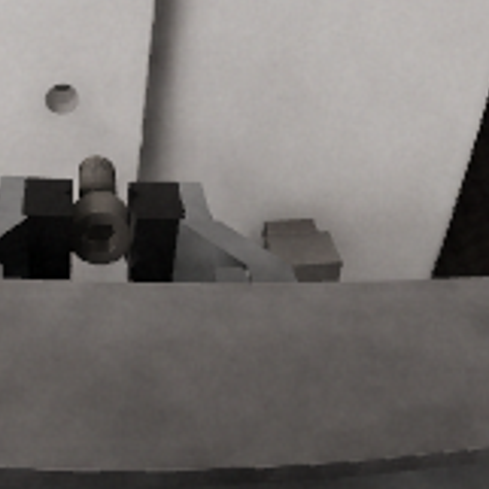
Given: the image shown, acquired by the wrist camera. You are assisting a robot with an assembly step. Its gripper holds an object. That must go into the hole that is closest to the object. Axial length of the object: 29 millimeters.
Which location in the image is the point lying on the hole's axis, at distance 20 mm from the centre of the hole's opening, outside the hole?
[63, 137]
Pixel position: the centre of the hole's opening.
[62, 99]
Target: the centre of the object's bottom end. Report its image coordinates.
[96, 170]
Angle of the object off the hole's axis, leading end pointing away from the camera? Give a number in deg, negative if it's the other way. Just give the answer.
4
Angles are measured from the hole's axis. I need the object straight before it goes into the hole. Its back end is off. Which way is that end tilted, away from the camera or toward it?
Toward the camera.
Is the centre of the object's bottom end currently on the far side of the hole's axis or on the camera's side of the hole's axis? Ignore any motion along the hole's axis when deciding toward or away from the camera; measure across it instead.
camera's side
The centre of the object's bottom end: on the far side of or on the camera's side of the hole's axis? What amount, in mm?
camera's side, 2.5 mm
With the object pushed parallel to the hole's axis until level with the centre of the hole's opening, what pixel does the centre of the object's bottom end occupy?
[89, 90]
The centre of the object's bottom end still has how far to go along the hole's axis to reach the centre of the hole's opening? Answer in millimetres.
39.7 mm
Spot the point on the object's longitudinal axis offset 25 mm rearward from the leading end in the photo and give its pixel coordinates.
[99, 230]
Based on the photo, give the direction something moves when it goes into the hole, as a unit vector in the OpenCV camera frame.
[-0.07, -0.45, 0.89]
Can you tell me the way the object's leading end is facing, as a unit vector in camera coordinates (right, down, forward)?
[-0.05, -0.38, 0.92]
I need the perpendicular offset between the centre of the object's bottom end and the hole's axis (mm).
7.9 mm
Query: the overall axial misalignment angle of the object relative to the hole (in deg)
5°
